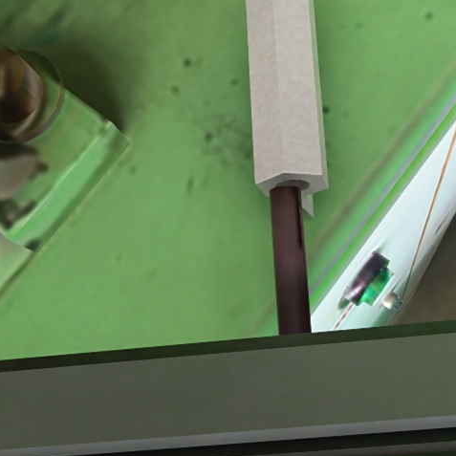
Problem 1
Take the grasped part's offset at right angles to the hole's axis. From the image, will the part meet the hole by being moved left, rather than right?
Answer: No
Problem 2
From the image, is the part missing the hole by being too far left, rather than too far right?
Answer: Yes
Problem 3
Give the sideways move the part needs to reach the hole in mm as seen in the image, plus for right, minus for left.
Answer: +2.0 mm
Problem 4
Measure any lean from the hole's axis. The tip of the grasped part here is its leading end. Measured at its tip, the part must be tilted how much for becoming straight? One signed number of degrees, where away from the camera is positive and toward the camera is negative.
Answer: +4°
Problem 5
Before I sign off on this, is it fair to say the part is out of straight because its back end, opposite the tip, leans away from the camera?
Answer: Yes
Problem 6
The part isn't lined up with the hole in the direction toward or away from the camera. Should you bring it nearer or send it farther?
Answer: Farther
